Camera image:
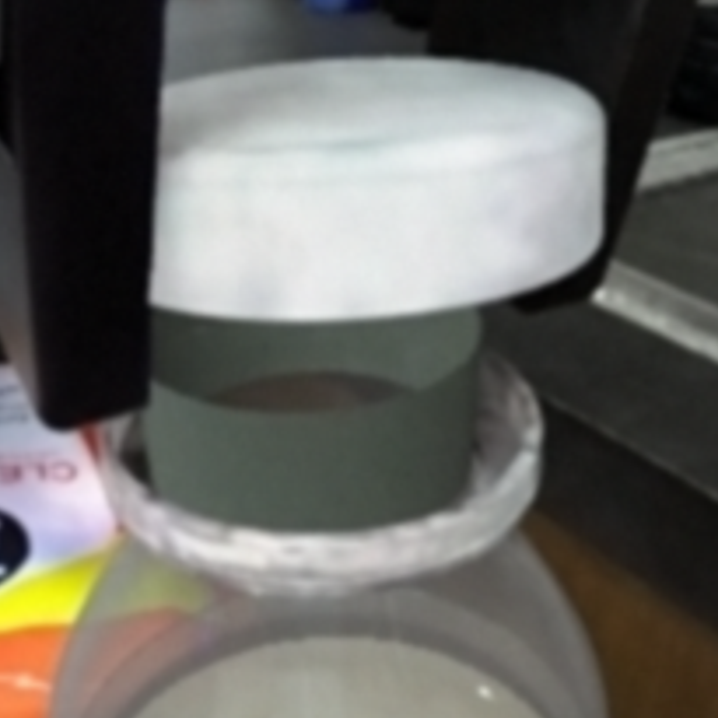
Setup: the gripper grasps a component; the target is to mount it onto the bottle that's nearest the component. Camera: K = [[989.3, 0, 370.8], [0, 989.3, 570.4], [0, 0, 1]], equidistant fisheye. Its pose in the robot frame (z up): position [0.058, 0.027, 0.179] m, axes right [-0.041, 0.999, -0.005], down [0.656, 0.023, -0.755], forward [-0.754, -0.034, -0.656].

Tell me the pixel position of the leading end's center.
x=343, y=224

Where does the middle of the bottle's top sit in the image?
x=318, y=399

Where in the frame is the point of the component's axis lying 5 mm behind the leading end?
x=338, y=156

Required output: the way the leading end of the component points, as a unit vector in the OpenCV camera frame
[0.05, 0.79, 0.61]

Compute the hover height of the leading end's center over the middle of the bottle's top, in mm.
15.1

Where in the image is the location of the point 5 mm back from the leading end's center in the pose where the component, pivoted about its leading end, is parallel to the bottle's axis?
x=341, y=157

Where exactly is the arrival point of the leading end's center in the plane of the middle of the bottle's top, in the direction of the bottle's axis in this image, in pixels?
x=347, y=408

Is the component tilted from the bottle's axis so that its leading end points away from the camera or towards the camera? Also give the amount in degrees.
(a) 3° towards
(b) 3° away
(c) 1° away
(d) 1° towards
a

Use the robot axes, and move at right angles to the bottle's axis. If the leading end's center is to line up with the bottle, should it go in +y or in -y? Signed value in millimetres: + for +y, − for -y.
-2.3

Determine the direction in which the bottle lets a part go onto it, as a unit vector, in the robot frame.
[0.00, 0.00, -1.00]

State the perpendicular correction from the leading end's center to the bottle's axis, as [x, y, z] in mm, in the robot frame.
[-1.3, -2.3, 0.0]

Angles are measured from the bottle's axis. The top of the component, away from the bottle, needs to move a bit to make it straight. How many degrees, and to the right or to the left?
2° to the right

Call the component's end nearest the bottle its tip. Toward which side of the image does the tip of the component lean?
Right

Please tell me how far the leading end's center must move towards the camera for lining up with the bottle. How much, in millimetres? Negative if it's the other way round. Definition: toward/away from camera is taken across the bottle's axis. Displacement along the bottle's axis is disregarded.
-1.5

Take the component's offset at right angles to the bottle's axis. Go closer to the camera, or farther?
Farther.

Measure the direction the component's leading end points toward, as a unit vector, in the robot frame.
[0.05, 0.04, -1.00]

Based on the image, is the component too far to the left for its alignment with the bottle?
No

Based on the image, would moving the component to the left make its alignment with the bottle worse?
No
